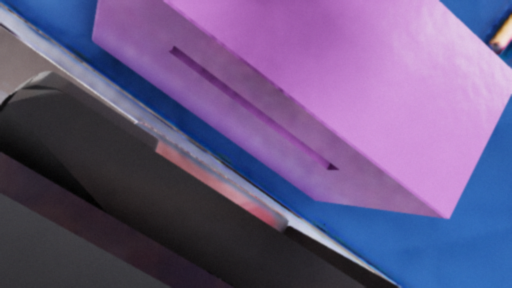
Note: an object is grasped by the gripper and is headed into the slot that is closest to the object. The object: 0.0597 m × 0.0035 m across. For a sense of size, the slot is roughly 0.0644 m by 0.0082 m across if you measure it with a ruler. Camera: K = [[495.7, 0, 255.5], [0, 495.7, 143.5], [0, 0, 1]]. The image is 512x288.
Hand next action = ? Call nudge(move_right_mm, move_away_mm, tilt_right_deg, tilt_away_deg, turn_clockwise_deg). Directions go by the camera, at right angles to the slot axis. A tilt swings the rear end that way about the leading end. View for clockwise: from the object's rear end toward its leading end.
nudge(0.4, -6.6, -1, -1, -2)

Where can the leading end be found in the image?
(217, 171)

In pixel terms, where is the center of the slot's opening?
(256, 112)

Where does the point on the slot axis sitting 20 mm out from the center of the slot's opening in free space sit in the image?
(222, 166)

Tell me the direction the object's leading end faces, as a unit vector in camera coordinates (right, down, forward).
[0.50, -0.84, 0.22]

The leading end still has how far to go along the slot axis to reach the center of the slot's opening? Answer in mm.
21.3 mm

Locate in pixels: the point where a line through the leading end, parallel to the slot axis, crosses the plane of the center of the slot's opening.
(252, 116)

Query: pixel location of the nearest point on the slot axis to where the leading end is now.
(220, 169)
